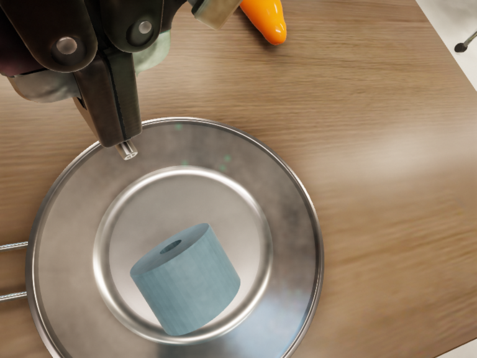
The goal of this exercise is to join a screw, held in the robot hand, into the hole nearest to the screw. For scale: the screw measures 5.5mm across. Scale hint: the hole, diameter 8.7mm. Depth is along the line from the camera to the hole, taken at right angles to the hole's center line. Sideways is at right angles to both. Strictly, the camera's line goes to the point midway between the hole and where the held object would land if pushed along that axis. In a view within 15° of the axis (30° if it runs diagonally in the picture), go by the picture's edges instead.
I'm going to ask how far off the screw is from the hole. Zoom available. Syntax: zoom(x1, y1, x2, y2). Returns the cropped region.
zoom(80, 120, 260, 300)
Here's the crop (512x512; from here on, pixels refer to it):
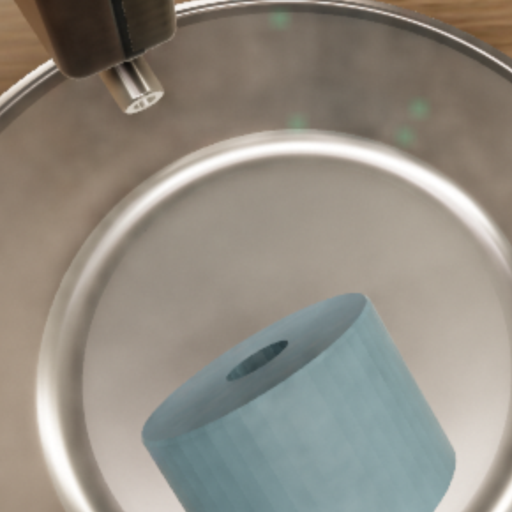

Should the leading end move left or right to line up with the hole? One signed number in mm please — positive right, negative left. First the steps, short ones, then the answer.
Leading end at (144, 102), hole at (257, 360)
Gap along the axis ≈ 34.9 mm
Pushed straight in, it lands at (284, 342)
Its miss has a component of 32.7 px right
Scale that way ≈ 8.18 px/mm
Offset = 32.7 / 8.18 = 4.0 mm
So: -4.0

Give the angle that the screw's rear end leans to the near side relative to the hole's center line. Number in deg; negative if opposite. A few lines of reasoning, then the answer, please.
Leading end at (144, 102)
10 mm back along its center line: (101, 34)
If it were straight, that would be at (102, 29)
The difference has a component of 2.7 px to the far side
At about 1.67 px/mm, that's 2.7 / 1.67 = 1.6 mm
Its rear end leans asin(1.6 / 10) = 9° that way, so its leading end points to the near side
So: -9

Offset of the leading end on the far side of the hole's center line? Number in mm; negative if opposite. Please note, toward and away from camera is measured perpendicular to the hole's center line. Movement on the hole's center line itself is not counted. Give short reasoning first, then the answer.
Leading end at (144, 102), hole at (257, 360)
Gap along the axis ≈ 34.9 mm
Pushed straight in, it lands at (284, 342)
Its miss has a component of 0.4 px to the far side
Scale that way ≈ 1.72 px/mm
Offset = 0.4 / 1.72 = 0.2 mm
So: 0.2

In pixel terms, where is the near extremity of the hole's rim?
(260, 367)

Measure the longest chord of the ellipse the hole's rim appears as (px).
73 px

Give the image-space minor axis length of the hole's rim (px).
15 px

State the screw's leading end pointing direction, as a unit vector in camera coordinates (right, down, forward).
[0.54, 0.84, -0.01]

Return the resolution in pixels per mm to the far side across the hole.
1.7

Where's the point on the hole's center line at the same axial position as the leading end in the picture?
(113, 117)
